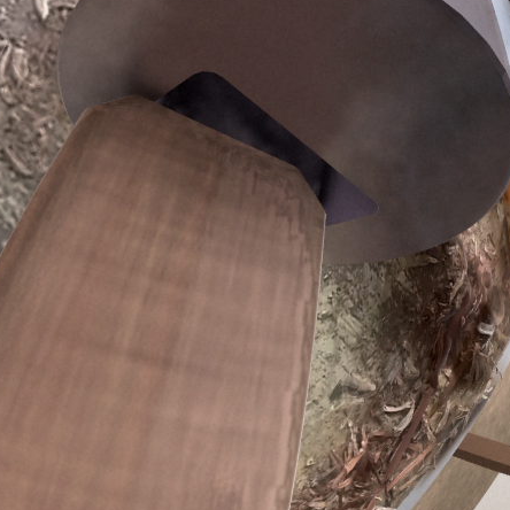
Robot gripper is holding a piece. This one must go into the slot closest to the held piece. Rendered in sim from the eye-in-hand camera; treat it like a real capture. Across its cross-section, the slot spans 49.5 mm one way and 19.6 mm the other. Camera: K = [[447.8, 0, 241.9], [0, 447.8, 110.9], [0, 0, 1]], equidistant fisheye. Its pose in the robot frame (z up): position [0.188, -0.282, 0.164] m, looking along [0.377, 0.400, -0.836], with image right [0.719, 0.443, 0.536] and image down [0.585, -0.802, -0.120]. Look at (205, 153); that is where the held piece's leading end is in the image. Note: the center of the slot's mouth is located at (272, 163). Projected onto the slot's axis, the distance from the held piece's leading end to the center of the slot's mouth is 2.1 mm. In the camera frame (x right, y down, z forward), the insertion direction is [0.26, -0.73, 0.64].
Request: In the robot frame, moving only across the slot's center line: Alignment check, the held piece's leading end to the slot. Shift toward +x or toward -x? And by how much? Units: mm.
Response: +x, 11 mm

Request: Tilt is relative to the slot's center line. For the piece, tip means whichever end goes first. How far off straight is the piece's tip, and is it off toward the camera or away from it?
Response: 8°, away from the camera

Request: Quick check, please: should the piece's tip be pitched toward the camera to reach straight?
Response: Yes

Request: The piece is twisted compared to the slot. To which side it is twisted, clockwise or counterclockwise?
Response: Counterclockwise

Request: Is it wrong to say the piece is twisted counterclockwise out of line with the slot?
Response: No

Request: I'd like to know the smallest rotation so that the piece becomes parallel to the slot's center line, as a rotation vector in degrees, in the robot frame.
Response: [9, 0, 1]

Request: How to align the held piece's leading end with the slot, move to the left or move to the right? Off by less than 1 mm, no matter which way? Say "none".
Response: Right

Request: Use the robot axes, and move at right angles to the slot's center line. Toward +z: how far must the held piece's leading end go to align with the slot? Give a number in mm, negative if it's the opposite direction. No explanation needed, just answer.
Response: +7

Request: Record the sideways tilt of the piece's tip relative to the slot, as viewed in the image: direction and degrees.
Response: Left, 3°

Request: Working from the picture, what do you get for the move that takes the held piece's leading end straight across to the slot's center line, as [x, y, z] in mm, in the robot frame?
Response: [10.7, 2.3, 7.1]

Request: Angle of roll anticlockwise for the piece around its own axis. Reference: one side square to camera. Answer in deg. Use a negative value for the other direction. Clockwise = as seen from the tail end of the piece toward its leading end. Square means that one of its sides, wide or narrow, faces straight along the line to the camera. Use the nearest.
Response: -9

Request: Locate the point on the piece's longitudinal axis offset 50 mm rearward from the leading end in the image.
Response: (125, 411)

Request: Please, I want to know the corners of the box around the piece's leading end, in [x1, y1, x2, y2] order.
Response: [106, 85, 310, 208]

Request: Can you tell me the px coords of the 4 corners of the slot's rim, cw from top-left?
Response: (146, 108), (205, 63), (384, 210), (316, 229)

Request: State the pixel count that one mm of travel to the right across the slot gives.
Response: 5.1

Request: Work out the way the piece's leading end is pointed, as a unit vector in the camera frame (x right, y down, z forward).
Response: [0.17, -0.65, 0.74]

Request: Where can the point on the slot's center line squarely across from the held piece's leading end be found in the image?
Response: (269, 172)

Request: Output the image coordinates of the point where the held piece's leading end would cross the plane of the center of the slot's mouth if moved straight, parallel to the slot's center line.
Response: (208, 144)
